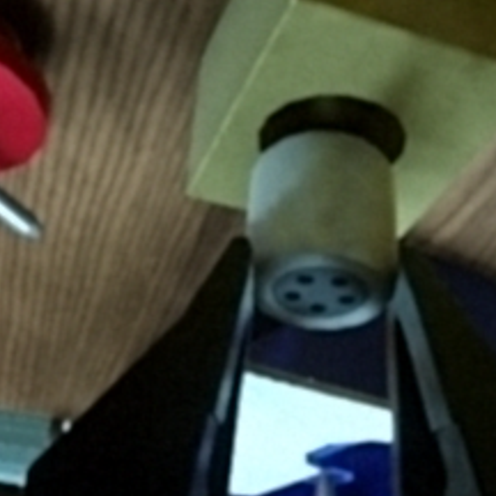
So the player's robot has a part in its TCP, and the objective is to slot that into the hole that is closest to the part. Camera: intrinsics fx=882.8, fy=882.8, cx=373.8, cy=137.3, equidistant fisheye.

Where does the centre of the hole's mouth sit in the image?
(332, 142)
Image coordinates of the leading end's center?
(324, 173)
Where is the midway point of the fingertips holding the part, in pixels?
(320, 271)
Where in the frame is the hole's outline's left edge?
(256, 142)
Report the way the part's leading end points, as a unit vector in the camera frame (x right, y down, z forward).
[-0.01, -0.74, 0.67]
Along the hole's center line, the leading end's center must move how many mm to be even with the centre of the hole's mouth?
3.1 mm
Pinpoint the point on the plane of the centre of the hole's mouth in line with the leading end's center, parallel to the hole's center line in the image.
(324, 162)
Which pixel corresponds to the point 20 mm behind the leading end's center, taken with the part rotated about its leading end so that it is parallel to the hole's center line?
(324, 255)
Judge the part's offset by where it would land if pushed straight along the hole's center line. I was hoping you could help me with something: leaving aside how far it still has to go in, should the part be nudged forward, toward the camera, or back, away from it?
forward
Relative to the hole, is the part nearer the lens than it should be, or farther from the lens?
Farther
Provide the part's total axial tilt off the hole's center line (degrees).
5
